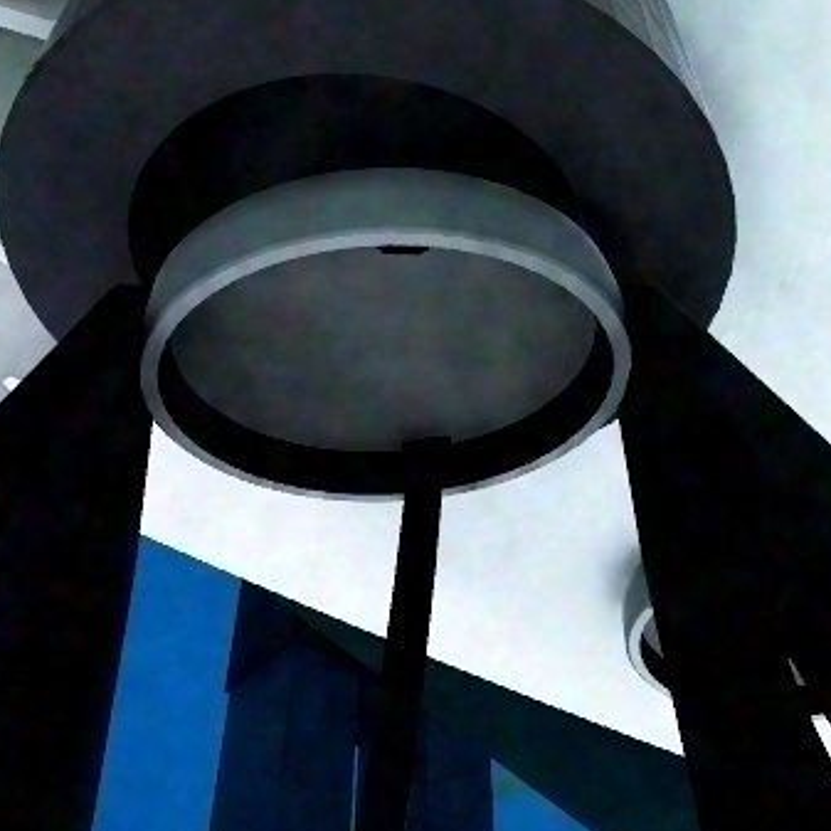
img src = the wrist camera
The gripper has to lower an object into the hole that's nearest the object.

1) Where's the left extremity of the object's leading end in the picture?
(158, 304)
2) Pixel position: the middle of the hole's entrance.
(354, 257)
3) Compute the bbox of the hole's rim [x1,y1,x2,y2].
[127, 73, 589, 407]
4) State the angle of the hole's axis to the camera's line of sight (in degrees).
47°
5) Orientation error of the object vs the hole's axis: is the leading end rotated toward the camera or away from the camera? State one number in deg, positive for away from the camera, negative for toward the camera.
-7
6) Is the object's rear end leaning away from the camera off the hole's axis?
yes
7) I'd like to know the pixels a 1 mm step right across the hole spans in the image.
9.2
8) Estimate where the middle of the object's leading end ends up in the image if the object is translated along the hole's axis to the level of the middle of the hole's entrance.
(382, 260)
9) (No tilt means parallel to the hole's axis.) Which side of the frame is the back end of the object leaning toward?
Right
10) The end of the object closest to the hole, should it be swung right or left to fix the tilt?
It should be swung right.
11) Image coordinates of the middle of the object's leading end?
(380, 304)
